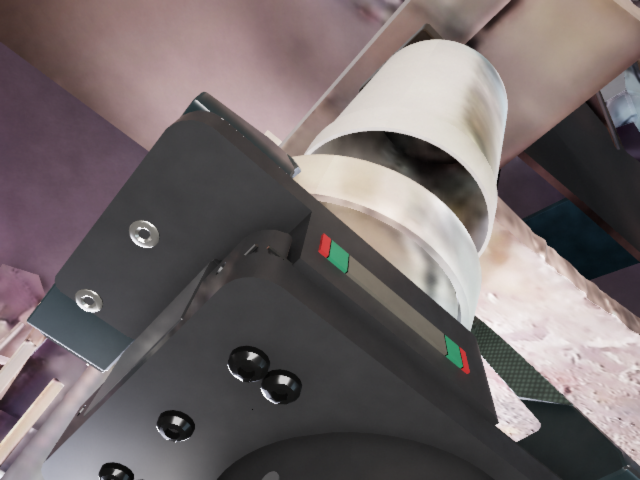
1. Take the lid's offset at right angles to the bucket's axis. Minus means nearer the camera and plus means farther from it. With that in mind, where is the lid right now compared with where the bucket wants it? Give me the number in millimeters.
-11 mm

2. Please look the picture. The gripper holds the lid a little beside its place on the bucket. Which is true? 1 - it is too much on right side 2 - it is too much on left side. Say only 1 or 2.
2

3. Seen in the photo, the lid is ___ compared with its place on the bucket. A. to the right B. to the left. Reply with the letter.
B
